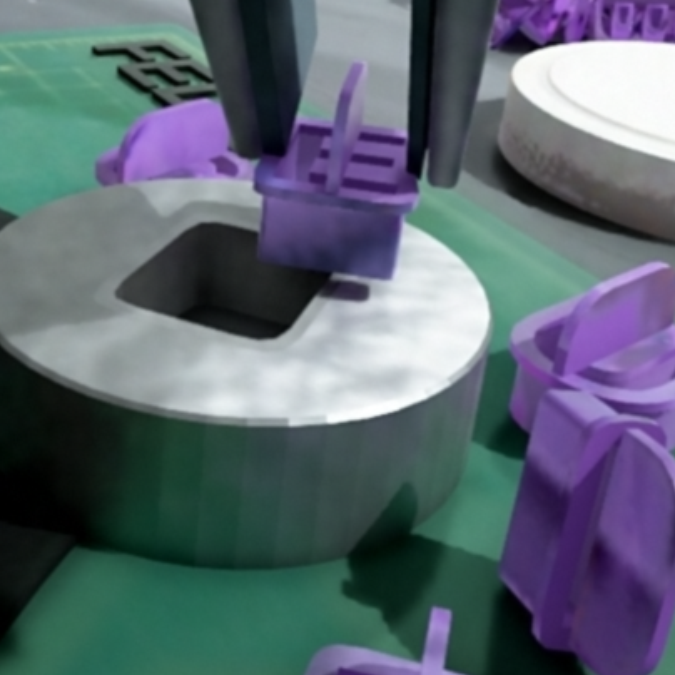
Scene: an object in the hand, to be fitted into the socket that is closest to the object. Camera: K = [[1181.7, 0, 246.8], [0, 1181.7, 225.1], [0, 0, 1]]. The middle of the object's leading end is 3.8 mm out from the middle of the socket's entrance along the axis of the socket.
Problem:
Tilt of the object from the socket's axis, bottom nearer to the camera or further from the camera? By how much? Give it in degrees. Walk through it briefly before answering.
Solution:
If it were straight, the object would be seen about 66° from end-on
It's seen about 65° from end-on
Its back end leans 66 - 65 = 1° nearer to the camera, so its bottom points further from the camera
=> Further, 1°
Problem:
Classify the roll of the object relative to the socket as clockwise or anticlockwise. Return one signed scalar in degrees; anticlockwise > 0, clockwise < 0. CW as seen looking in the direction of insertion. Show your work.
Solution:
Across its bottom, its midline runs from (271, 224) to (402, 243)
Matched to the socket, that would run from (275, 219) to (399, 248)
So it's rolled about 11° anticlockwise
=> +11
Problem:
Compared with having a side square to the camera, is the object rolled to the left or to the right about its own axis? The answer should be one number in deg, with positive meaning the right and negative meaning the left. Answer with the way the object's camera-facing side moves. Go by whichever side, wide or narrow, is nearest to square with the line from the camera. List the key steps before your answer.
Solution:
Across its bottom, its midline runs from (271, 224) to (402, 243)
Square to the camera, that would run from (271, 226) to (402, 241)
So it's rolled about 5° to the left
=> -5
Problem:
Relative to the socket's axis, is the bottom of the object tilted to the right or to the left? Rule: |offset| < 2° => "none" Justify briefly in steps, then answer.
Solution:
Bottom at (336, 233)
20 mm back along its center line: (351, 97)
If it were straight, that would be at (353, 96)
The difference has a component of 2.3 px to the left
At about 7.61 px/mm, that's 2.3 / 7.61 = 0.3 mm
Its back end leans asin(0.3 / 20) = 1° that way, so its bottom points to the right
=> none
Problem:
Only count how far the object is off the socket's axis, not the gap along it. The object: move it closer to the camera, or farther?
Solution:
Closer
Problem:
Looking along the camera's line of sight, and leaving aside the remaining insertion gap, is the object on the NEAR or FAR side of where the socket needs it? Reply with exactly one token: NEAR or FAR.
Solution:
FAR
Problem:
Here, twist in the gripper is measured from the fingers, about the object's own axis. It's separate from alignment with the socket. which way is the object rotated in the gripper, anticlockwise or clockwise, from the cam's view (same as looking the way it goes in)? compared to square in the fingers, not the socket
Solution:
anticlockwise
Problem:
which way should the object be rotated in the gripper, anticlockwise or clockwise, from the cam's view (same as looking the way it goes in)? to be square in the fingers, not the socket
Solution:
clockwise
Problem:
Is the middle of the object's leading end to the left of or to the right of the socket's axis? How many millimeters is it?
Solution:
Right, 13.3 mm
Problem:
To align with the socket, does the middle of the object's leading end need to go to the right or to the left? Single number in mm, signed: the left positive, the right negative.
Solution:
+13.3
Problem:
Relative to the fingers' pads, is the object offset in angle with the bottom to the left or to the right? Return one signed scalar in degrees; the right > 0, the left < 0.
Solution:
0
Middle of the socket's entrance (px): (234, 275)
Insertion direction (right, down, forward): [-0.08, 0.91, 0.41]
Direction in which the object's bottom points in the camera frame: [-0.07, 0.90, 0.42]
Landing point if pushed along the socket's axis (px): (333, 258)
